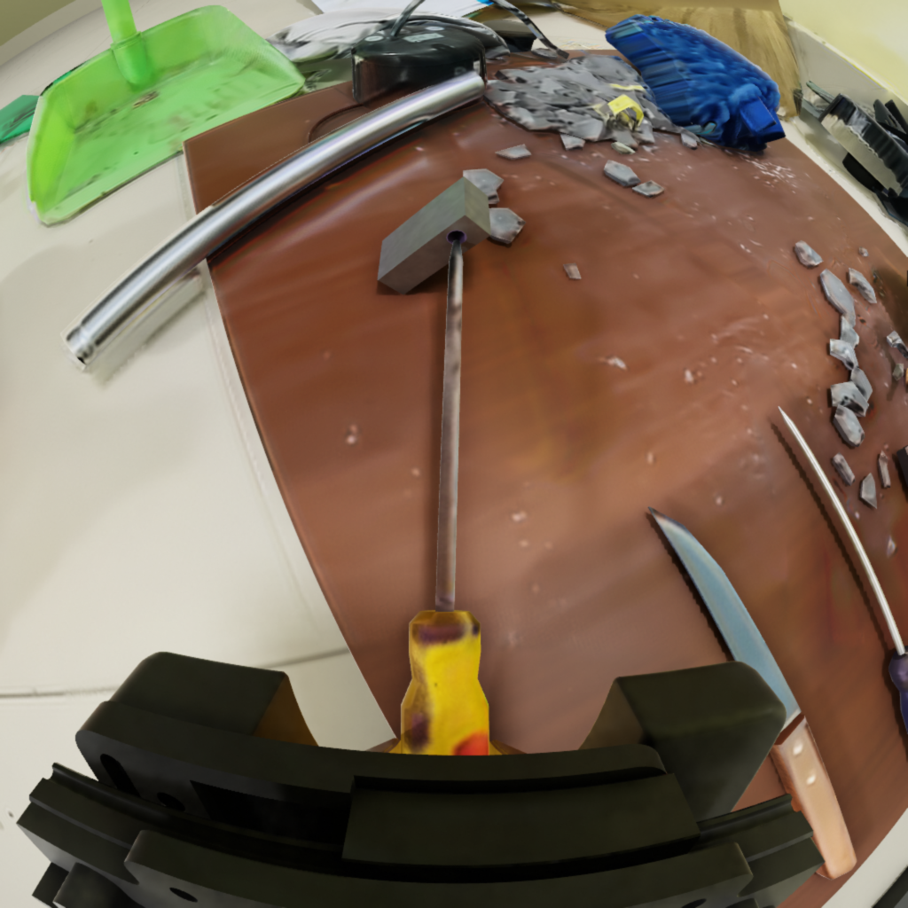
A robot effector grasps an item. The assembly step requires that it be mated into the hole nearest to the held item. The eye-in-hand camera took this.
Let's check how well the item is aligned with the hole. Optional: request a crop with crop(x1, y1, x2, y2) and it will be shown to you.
crop(390, 210, 490, 310)
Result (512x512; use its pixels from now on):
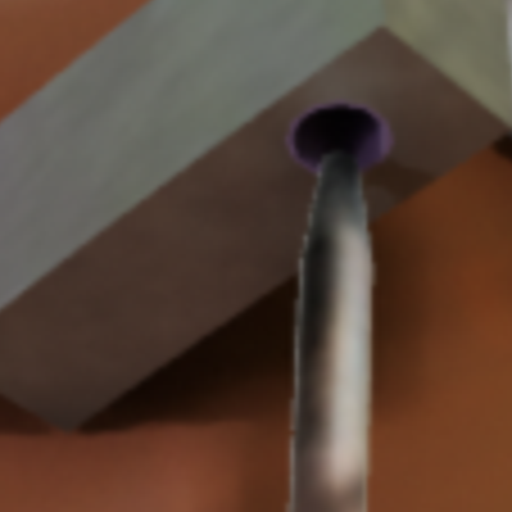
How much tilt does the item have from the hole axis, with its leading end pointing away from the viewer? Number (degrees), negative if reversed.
-5
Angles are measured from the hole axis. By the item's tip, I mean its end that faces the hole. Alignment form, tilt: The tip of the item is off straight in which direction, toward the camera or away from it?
The tip is off straight by 5° toward the camera.
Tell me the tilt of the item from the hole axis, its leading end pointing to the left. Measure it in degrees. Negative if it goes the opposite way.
-1
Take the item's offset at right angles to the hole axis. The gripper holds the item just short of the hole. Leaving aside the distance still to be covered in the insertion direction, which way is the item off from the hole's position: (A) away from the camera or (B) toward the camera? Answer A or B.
A
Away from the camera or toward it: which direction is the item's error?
Away from the camera.
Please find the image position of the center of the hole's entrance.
(339, 139)
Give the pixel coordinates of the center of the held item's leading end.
(339, 163)
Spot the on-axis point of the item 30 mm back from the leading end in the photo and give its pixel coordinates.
(338, 437)
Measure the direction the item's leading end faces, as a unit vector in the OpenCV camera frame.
[0.00, -0.96, 0.28]
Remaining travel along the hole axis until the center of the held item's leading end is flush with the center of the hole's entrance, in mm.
1.1 mm
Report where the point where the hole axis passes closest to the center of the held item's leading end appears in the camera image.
(339, 147)
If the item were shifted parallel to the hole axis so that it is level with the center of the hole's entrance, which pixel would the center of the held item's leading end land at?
(339, 155)
